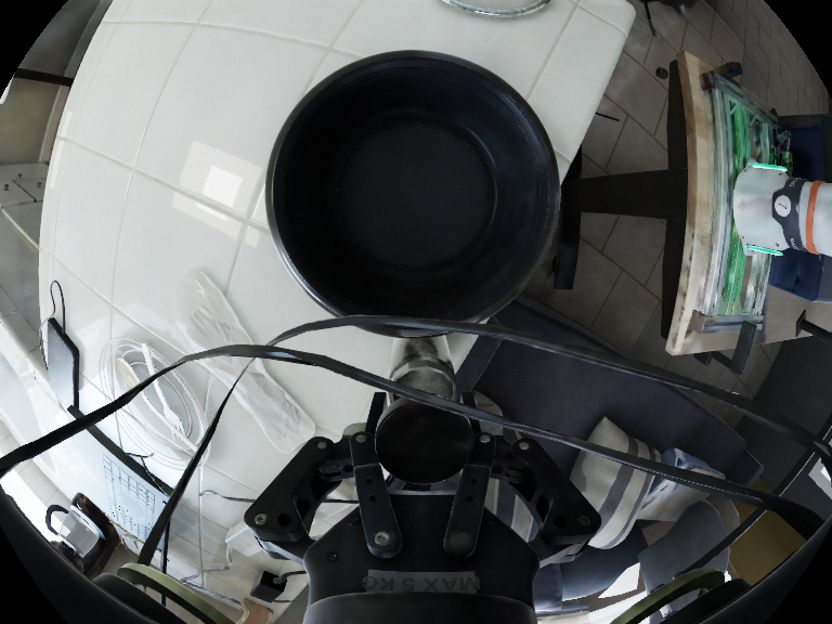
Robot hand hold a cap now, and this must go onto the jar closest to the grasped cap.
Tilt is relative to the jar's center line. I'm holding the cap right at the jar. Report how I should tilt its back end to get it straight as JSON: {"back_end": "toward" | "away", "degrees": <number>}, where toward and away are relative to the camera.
{"back_end": "away", "degrees": 10}
